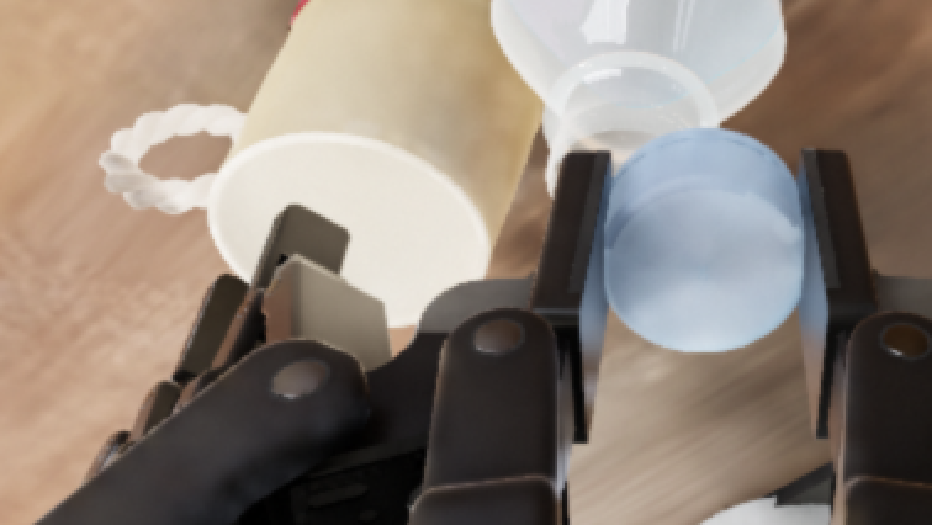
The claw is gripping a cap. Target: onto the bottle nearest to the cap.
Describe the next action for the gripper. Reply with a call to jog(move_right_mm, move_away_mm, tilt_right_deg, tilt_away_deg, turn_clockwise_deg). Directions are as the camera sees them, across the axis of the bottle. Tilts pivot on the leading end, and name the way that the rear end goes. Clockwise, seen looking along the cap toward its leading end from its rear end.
jog(-12.8, 4.8, 1, 12, 0)
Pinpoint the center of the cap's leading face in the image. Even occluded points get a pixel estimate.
(703, 214)
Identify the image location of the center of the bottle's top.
(626, 185)
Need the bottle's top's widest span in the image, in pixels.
158 px
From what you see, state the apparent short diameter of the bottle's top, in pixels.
117 px
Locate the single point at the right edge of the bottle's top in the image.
(705, 188)
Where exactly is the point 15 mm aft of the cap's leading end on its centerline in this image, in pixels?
(704, 269)
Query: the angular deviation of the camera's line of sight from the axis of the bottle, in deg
42 degrees
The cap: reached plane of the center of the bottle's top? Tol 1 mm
no
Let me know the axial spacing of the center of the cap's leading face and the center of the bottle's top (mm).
11.3 mm
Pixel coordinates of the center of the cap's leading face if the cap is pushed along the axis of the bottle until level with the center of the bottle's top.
(703, 167)
